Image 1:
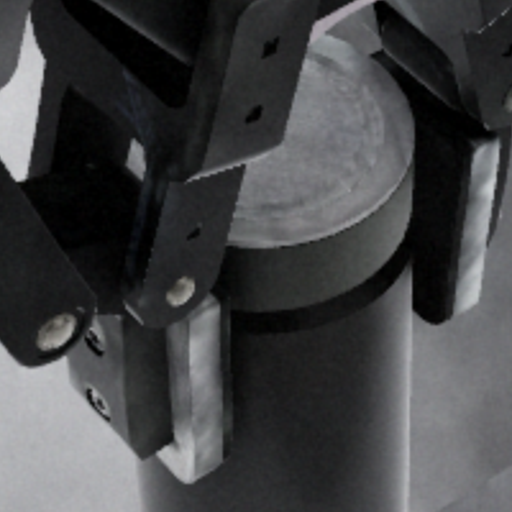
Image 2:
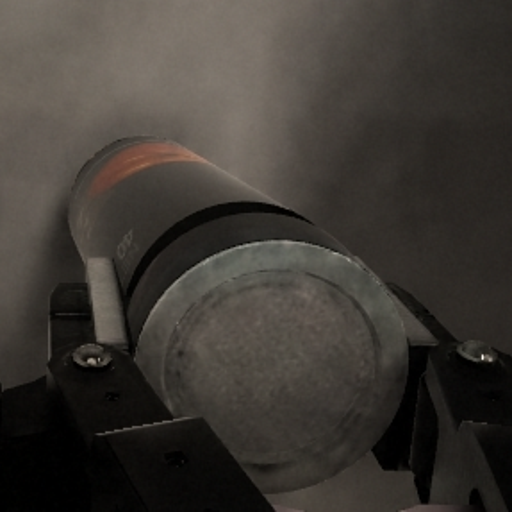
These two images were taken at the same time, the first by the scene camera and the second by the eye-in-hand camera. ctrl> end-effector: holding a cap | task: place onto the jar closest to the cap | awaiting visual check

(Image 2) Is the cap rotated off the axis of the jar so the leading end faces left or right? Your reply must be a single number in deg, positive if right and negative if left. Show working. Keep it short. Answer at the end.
Leading end at [250, 333]
10 mm back along its center line: [266, 363]
If it were straight, that would be at [271, 356]
The difference has a component of 3.9 px left
At about 6.58 px/mm, that's 3.9 / 6.58 = 0.6 mm
Its tail end leans asin(0.6 / 10) = 3° that way, so its leading end points right
Final answer: 3
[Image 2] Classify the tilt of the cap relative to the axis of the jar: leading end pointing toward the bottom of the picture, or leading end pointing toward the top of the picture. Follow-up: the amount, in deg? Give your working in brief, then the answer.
Leading end at [250, 333]
10 mm back along its center line: [266, 363]
If it were straight, that would be at [271, 356]
The difference has a component of 7.3 px toward the bottom of the picture
At about 6.5 px/mm, that's 7.3 / 6.5 = 1.1 mm
Its tail end leans asin(1.1 / 10) = 6° that way, so its leading end points toward the top of the picture
Final answer: 6 degrees up
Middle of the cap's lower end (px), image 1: [259, 197]
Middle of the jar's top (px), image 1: [263, 233]
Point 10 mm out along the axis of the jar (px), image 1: [261, 175]
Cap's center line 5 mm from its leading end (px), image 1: [258, 170]
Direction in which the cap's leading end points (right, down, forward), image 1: [0.02, 0.67, 0.74]
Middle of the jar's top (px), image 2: [240, 319]
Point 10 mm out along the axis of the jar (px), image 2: [259, 341]
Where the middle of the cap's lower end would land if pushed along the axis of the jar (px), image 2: [238, 319]
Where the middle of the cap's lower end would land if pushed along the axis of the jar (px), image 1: [260, 234]
